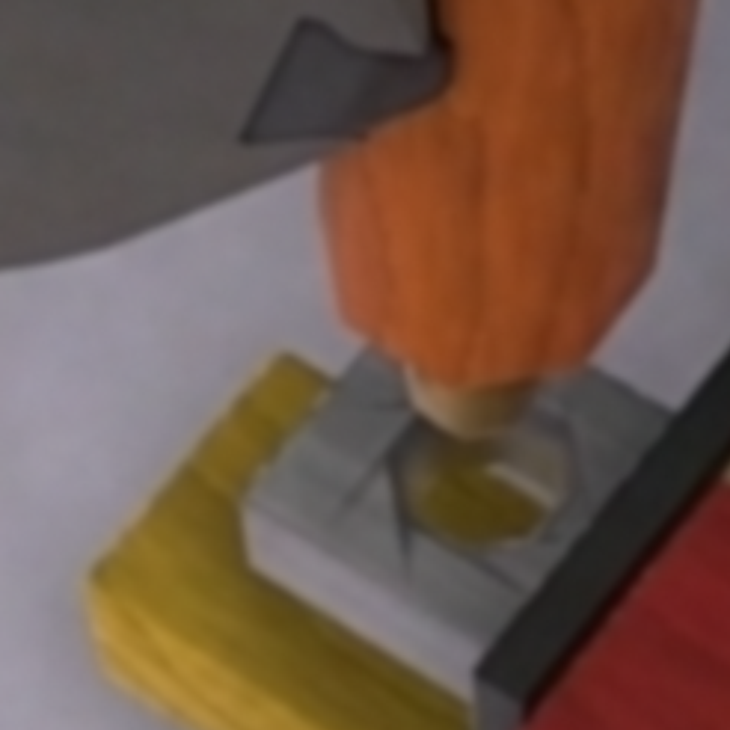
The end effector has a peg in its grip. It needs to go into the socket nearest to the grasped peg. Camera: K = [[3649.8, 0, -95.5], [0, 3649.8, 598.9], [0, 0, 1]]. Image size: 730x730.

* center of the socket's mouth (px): [482, 469]
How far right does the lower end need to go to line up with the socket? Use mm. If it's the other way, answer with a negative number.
0.4
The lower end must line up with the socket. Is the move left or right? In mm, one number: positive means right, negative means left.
0.4
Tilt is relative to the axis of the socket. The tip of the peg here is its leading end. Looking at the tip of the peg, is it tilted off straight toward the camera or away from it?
Away
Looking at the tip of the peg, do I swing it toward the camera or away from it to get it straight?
Toward
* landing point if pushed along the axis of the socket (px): [477, 535]
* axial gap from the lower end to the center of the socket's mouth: 11.8 mm
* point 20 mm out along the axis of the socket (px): [474, 239]
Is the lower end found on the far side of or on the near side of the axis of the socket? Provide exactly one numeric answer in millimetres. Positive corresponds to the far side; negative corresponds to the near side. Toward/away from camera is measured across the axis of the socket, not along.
-3.6
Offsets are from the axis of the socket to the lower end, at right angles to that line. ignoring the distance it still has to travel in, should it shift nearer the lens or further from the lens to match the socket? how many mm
further from the lens, 3.6 mm
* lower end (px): [472, 408]
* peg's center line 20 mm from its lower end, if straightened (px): [462, 152]
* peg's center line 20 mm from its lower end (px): [488, 193]
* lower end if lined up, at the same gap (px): [478, 339]
